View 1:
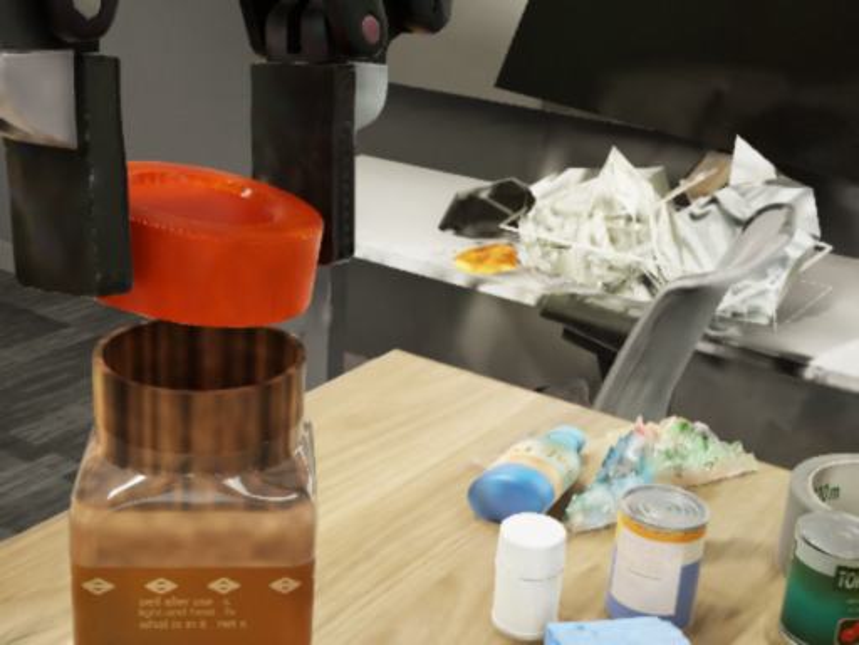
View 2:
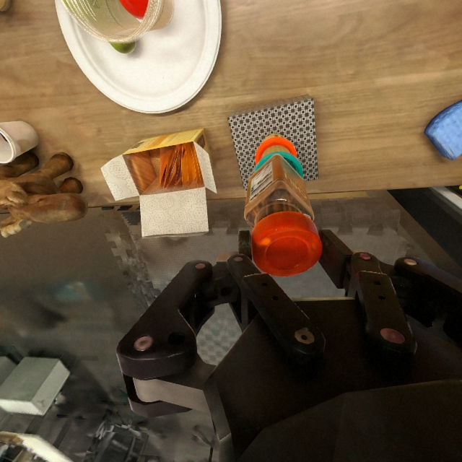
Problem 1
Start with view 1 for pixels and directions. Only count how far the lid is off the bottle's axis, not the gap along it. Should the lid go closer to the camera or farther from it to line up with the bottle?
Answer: Closer
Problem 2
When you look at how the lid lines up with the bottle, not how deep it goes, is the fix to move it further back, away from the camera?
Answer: No
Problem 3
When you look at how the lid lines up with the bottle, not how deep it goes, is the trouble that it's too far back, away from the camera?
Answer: Yes
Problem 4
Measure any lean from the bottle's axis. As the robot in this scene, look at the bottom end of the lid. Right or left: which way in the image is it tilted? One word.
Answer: left
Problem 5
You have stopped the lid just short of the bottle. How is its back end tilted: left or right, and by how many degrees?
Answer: Right, 9°
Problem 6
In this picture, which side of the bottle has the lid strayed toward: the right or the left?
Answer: It has strayed toward the left.
